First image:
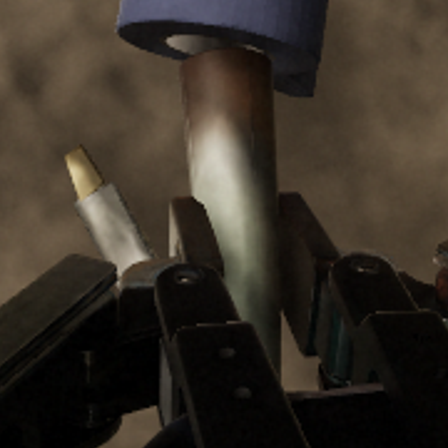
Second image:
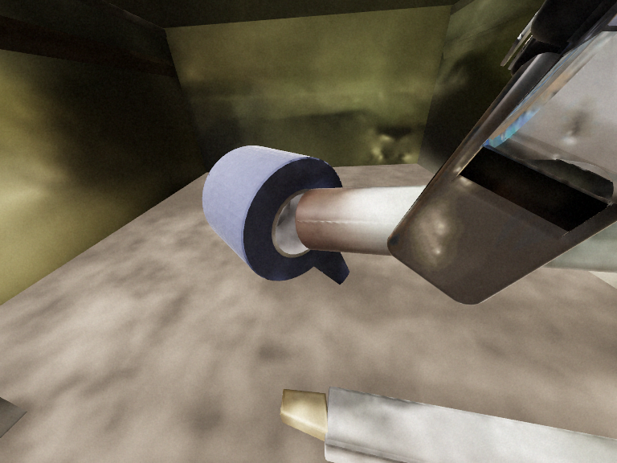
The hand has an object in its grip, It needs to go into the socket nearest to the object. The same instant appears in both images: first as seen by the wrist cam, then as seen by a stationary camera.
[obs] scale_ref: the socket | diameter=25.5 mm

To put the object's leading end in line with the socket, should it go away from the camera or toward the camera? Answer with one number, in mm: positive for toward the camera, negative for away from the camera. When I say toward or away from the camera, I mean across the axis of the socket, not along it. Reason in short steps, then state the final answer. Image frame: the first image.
The first image: leading end at (225, 67), socket at (217, 49)
The second image: leading end at (315, 219), socket at (302, 224)
Let g be the gap along the axis, d the offset away from the first image's camera, and s the offset to the right in the first image
s ≈ 2.6 mm
In the first image it looks 3.8 mm out along the axis: 0.98 g + 0.2 d = 3.8
In the second image it looks -3.9 mm across the axis (down is positive): 0.7 d - 0.71 s = -3.9
Solving: g = 4.5 mm, d = -2.9 mm
Answer: -2.9
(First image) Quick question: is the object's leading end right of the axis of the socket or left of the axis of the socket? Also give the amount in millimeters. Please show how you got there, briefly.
Leading end at (225, 67), socket at (217, 49)
Gap along the axis ≈ 4.5 mm
Pushed straight in, it lands at (228, 48)
Its miss has a component of 10.6 px right
Scale that way ≈ 4.14 px/mm
Offset = 10.6 / 4.14 = 2.6 mm
Answer: Right, 2.6 mm
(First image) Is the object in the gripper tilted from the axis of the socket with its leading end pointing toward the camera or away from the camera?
Away
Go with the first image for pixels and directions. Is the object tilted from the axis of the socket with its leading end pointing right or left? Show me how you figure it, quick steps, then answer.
Leading end at (225, 67)
50 mm back along its center line: (239, 277)
If it were straight, that would be at (188, 275)
The difference has a component of 48.3 px right
At about 4.39 px/mm, that's 48.3 / 4.39 = 11.0 mm
Its back end leans asin(11.0 / 50) = 13° that way, so its leading end points left
Answer: Left
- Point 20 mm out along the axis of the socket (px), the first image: (203, 130)
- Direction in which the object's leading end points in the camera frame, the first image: [-0.02, -0.95, 0.32]
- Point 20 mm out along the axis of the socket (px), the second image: (341, 246)
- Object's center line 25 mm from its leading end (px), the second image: (380, 221)
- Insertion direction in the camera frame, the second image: [-0.66, -0.37, 0.66]
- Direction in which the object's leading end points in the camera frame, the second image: [-0.77, -0.06, 0.64]
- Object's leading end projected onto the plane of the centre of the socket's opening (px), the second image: (307, 215)
